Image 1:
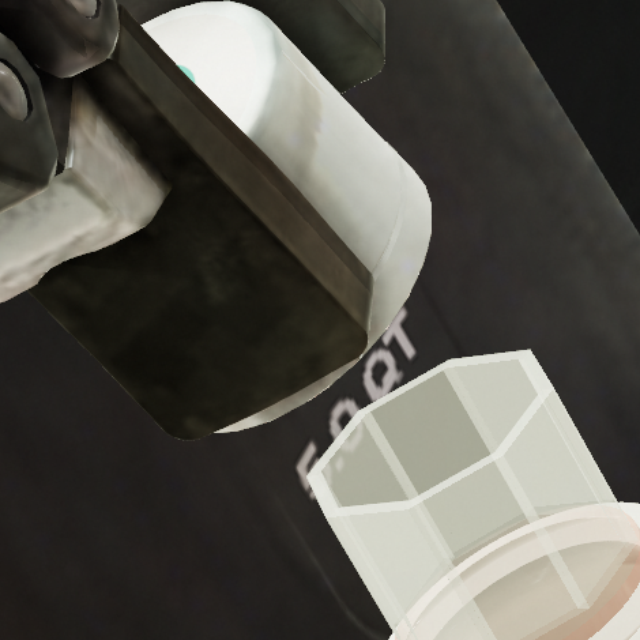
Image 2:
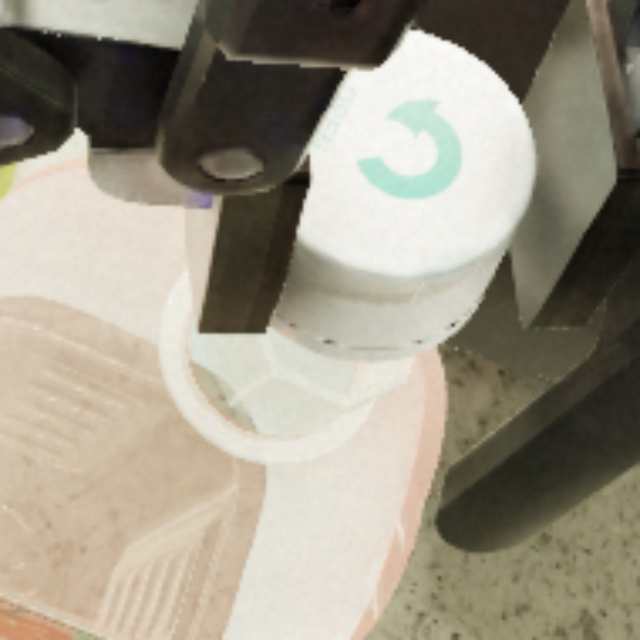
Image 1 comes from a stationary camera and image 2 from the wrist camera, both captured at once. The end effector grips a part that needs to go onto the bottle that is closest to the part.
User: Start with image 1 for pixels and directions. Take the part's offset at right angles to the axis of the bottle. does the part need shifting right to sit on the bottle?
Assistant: yes
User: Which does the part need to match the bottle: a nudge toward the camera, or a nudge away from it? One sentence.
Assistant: It needs a nudge away from the camera.
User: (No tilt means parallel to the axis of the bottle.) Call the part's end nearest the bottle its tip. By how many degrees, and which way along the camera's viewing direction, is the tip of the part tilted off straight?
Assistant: 10.2° away from the camera
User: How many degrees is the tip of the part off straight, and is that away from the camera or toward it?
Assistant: 10.2°, away from the camera
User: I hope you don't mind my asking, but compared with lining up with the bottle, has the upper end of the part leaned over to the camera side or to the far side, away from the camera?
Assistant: Camera side
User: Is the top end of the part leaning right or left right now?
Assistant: Left
